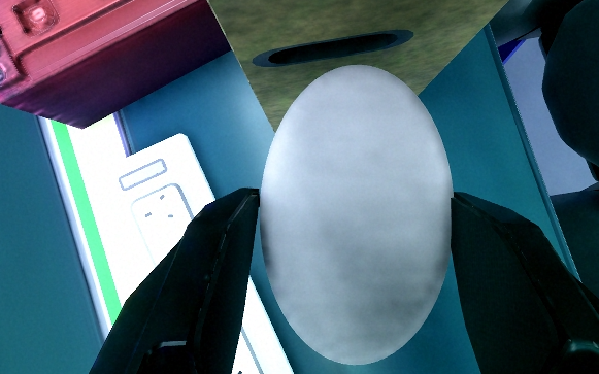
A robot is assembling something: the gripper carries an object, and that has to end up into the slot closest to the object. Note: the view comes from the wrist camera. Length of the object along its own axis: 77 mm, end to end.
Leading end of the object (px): (359, 65)
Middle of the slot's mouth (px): (333, 49)
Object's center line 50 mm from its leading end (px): (356, 250)
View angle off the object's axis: 66 degrees
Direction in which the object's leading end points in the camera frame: [0.03, -0.98, 0.18]
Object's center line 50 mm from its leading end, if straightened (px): (393, 246)
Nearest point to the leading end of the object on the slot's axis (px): (337, 72)
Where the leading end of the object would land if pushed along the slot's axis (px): (355, 41)

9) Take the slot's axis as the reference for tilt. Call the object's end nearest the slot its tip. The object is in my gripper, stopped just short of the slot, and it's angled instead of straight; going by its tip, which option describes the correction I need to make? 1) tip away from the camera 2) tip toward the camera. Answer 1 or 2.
2

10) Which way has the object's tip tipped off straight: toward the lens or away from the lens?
Away from the lens, by 7°.

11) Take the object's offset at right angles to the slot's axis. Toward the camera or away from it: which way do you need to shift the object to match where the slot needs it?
Away

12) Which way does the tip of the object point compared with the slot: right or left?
Right

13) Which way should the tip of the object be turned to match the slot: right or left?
Left
